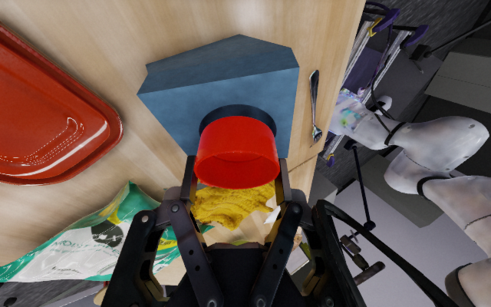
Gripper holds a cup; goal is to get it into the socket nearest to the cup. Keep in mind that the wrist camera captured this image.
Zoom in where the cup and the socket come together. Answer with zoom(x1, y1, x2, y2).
zoom(150, 70, 280, 200)
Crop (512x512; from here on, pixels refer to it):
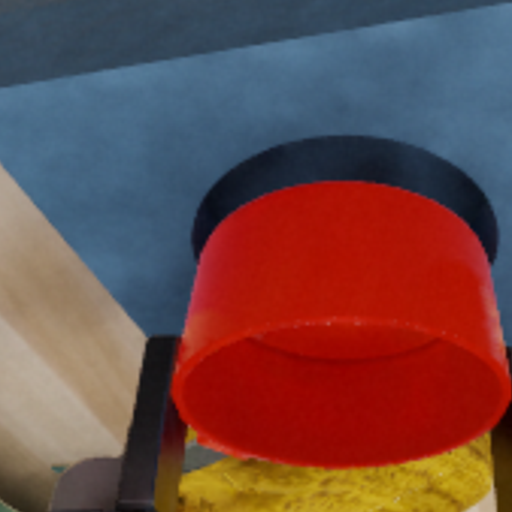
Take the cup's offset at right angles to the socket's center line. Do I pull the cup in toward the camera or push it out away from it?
Pull it in toward the camera, 4 mm.
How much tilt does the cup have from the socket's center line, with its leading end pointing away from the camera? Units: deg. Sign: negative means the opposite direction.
-1
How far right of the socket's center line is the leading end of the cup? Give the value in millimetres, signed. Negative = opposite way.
-1
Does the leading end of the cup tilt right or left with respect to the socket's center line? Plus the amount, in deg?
Right, 1 degree
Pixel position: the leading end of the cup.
(345, 281)
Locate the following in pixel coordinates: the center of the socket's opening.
(347, 257)
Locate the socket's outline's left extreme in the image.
(195, 259)
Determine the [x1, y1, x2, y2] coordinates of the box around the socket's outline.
[192, 135, 498, 339]
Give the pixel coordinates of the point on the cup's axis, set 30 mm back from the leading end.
(345, 387)
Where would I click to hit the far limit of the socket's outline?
(348, 339)
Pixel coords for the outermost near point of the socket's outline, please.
(345, 135)
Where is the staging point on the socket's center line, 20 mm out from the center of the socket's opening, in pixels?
(348, 323)
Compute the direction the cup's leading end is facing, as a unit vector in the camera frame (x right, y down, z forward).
[-0.02, -0.84, 0.55]
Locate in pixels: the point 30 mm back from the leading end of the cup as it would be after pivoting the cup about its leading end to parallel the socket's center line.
(347, 386)
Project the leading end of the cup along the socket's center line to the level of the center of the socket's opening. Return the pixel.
(345, 268)
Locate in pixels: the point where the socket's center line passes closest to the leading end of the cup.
(347, 271)
